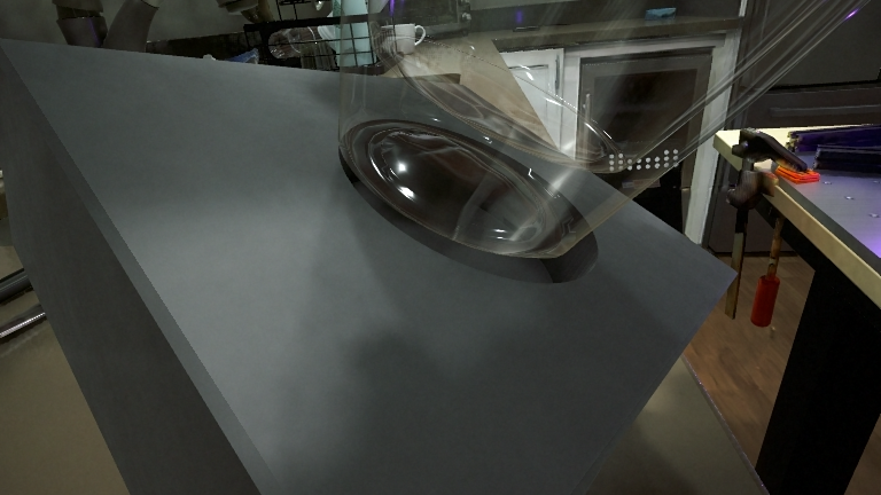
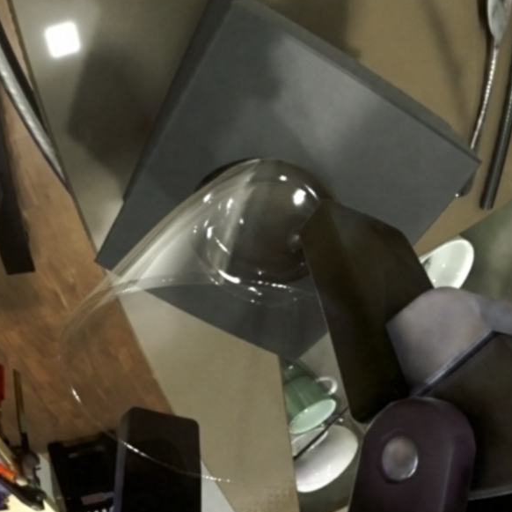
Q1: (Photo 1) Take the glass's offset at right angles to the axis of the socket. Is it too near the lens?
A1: Yes
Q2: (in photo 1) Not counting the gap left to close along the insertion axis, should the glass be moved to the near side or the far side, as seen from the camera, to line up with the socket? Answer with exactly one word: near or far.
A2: far
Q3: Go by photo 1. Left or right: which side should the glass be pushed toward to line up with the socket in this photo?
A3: right
